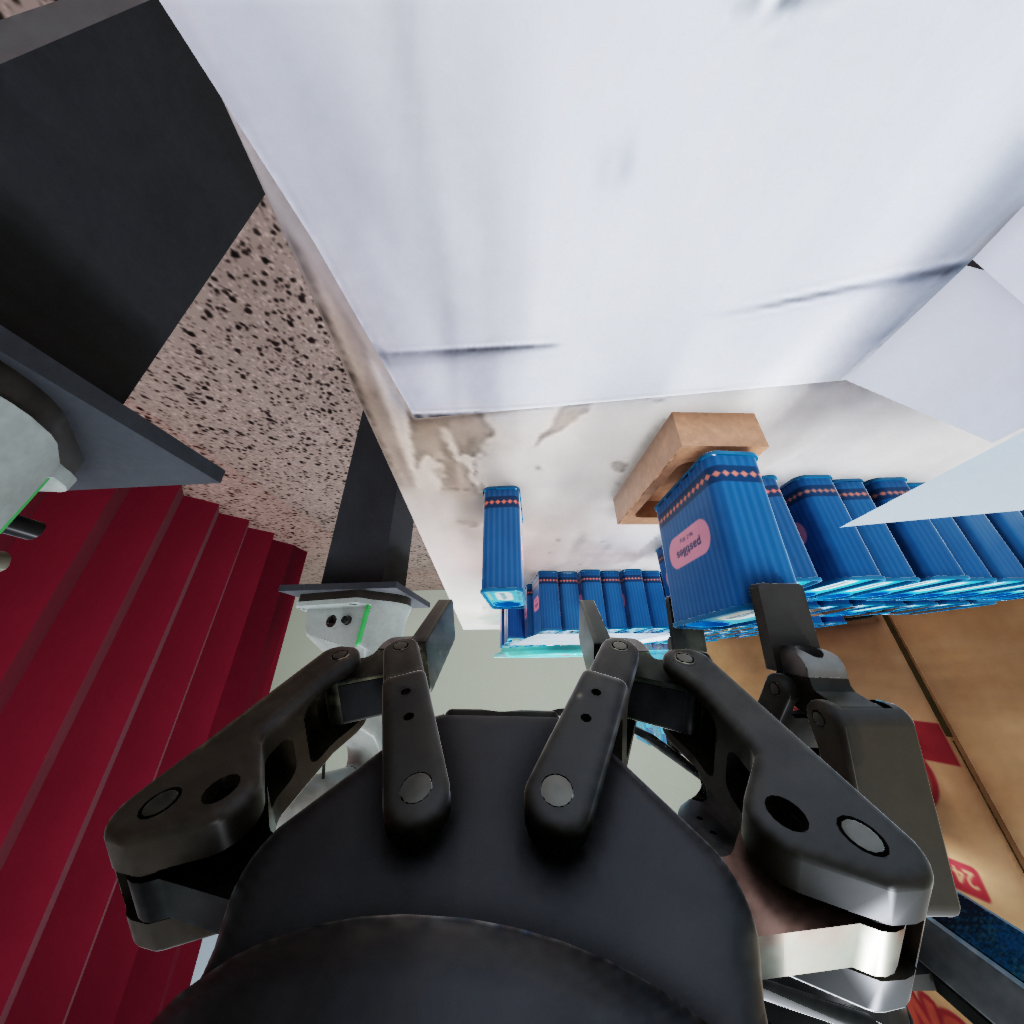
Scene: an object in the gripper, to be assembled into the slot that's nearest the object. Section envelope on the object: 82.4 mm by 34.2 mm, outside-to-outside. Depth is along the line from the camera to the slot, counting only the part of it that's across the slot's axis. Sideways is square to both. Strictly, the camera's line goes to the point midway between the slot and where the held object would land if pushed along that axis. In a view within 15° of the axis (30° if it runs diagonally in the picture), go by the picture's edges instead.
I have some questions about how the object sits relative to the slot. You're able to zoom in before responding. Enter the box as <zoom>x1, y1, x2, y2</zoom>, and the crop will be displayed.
<zoom>600, 300, 940, 640</zoom>
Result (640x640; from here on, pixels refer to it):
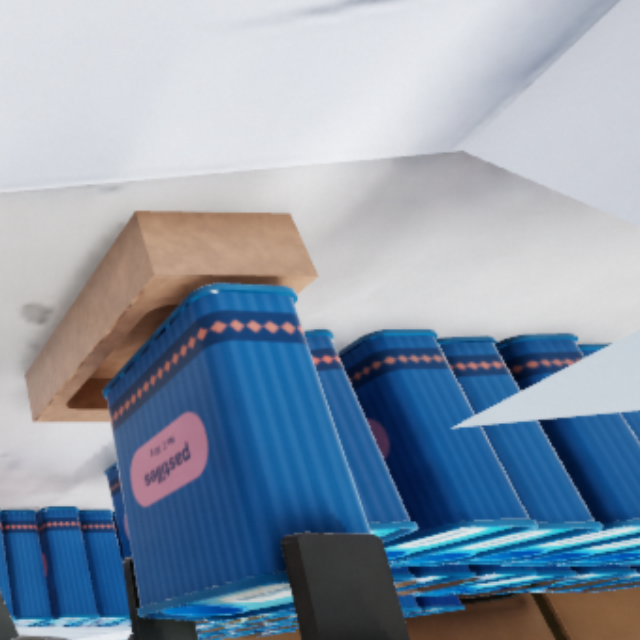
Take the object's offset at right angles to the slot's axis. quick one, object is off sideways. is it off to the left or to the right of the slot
to the right
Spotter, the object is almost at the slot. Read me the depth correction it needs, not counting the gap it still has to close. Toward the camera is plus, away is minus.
-15.0 mm
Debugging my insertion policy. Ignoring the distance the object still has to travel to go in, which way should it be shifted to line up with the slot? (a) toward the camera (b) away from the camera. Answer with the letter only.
b
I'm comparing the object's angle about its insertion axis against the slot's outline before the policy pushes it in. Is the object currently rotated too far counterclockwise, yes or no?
Yes.
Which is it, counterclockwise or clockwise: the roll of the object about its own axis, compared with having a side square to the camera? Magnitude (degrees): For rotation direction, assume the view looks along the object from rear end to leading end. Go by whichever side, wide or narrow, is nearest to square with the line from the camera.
32.9° clockwise
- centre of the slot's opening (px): (146, 365)
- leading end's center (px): (184, 349)
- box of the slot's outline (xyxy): [60, 303, 261, 409]
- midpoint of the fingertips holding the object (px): (215, 512)
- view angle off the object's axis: 62.5°
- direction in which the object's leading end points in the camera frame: [0.05, -0.90, 0.43]
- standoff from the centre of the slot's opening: 4.5 mm
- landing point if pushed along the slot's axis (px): (181, 338)
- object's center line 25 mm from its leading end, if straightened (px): (203, 408)
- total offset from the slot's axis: 20.8 mm
